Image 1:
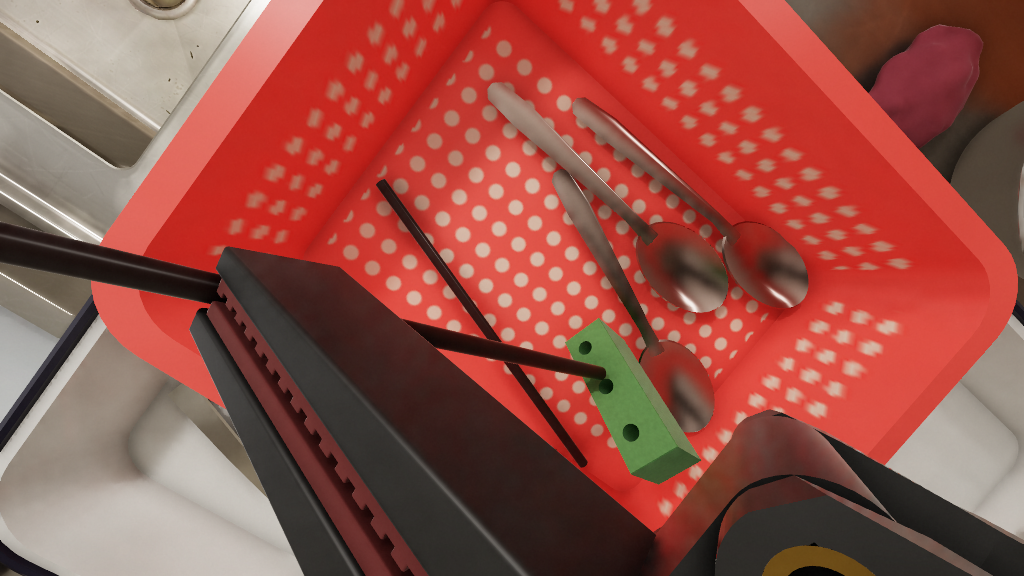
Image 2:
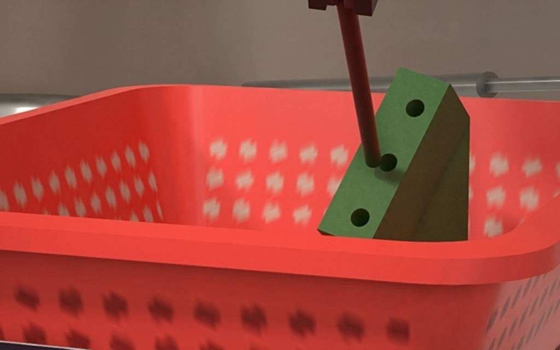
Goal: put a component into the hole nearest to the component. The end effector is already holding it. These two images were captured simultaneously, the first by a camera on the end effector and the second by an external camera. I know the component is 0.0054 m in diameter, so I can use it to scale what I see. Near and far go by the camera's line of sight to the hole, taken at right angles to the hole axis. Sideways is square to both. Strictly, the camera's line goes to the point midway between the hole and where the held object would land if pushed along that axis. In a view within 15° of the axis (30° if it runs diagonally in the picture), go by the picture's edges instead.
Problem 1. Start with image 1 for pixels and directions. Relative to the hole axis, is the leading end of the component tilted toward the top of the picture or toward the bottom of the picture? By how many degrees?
Up, 11.9 deg
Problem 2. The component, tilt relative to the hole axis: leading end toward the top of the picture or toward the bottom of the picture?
Up
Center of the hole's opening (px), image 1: (605, 386)
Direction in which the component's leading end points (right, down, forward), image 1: [0.68, 0.26, 0.68]
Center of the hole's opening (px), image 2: (387, 162)
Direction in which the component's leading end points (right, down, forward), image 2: [0.12, 0.41, 0.90]
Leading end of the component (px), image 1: (600, 373)
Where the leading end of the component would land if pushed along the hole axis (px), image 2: (378, 167)
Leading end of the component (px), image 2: (373, 160)
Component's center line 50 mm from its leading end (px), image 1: (513, 354)
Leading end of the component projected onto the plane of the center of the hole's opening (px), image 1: (607, 378)
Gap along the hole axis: 5.9 mm
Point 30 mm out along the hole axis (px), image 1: (567, 361)
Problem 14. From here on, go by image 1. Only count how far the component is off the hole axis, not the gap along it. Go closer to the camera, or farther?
Closer.
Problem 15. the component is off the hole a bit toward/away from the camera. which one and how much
away, 1.5 mm
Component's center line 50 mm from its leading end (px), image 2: (361, 89)
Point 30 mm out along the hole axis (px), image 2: (361, 125)
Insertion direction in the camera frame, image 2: [0.32, 0.37, 0.87]
